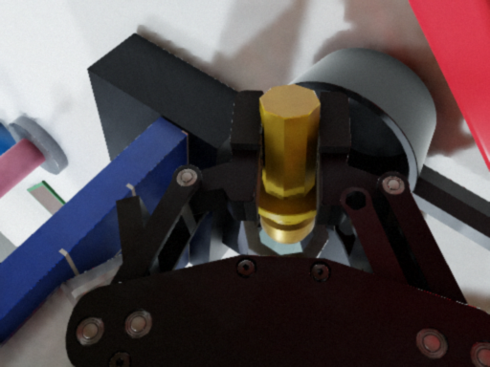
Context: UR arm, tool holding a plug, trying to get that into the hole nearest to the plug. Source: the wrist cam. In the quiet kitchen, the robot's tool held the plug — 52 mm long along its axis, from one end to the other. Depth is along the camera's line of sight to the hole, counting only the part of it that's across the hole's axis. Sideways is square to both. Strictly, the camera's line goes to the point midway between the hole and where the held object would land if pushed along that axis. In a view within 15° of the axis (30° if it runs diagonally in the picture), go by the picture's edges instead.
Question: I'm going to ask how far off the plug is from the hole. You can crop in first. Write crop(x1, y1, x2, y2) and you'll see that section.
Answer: crop(200, 20, 470, 290)
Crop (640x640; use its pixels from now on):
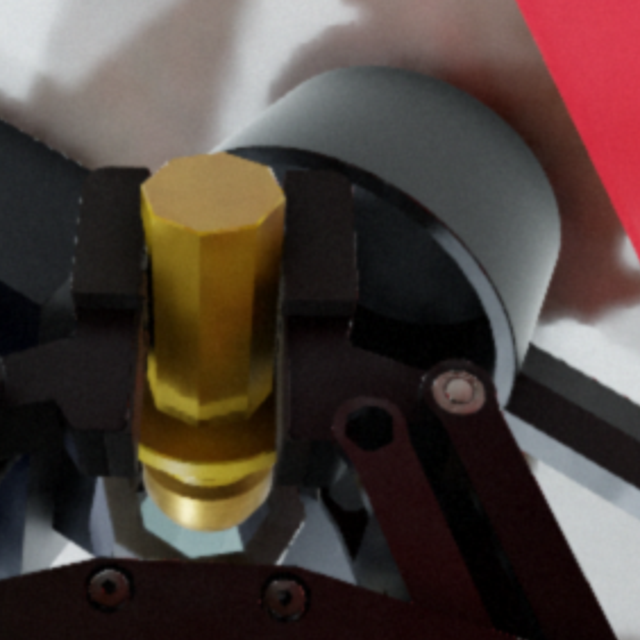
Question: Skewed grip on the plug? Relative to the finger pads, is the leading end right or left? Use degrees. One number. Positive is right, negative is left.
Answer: 0
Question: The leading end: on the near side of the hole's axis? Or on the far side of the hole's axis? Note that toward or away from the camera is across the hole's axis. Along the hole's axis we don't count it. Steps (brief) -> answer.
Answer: Leading end at (207, 492), hole at (203, 491)
Gap along the axis ≈ 3.6 mm
Pushed straight in, it lands at (202, 503)
Its miss has a component of 11.9 px to the near side
Scale that way ≈ 5.97 px/mm
Offset = 11.9 / 5.97 = 2.0 mm
Answer: Near side
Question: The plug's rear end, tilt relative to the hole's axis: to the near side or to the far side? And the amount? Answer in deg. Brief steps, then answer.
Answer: Leading end at (207, 492)
50 mm back along its center line: (211, 204)
If it were straight, that would be at (287, 277)
The difference has a component of 54.4 px to the far side
At about 6.91 px/mm, that's 54.4 / 6.91 = 7.9 mm
Its rear end leans asin(7.9 / 50) = 9° that way, so its leading end points to the near side
Answer: 9° to the far side
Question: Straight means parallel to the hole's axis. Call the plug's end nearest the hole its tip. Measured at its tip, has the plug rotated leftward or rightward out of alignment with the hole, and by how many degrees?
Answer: Rightward, 12°
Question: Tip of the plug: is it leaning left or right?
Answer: Right.
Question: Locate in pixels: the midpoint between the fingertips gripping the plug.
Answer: (215, 231)
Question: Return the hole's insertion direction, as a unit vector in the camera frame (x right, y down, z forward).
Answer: [-0.09, 0.54, 0.84]
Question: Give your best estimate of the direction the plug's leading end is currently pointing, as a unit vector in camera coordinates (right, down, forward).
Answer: [0.05, 0.71, 0.70]
